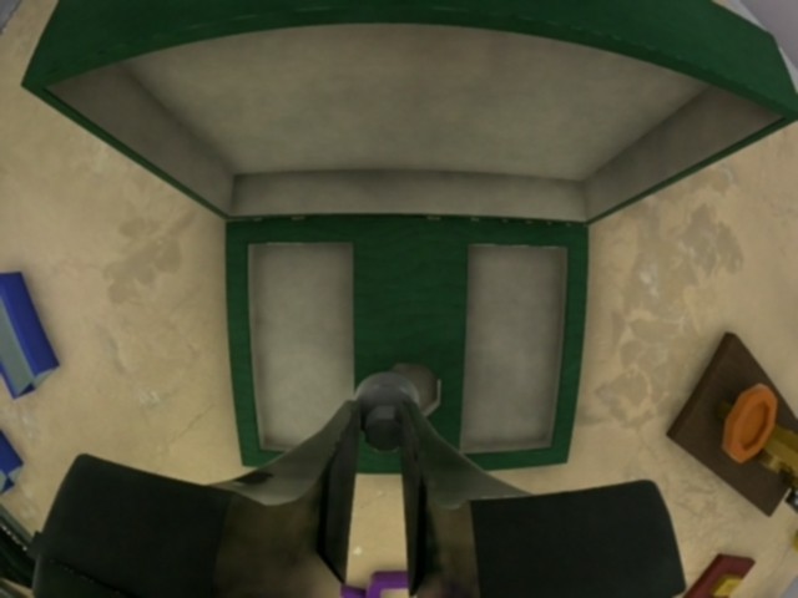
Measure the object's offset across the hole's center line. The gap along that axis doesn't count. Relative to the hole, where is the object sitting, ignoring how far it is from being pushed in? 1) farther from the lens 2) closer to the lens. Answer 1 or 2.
2
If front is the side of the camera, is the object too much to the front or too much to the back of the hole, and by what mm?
Too much to the front, 6 mm.
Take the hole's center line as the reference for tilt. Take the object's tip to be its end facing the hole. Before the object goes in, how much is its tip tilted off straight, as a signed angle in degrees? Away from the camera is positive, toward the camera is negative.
-7°
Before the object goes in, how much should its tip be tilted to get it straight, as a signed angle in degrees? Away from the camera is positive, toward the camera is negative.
+7°
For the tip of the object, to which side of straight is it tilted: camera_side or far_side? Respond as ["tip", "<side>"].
["tip", "camera_side"]
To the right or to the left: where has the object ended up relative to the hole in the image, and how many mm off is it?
To the left, 10 mm
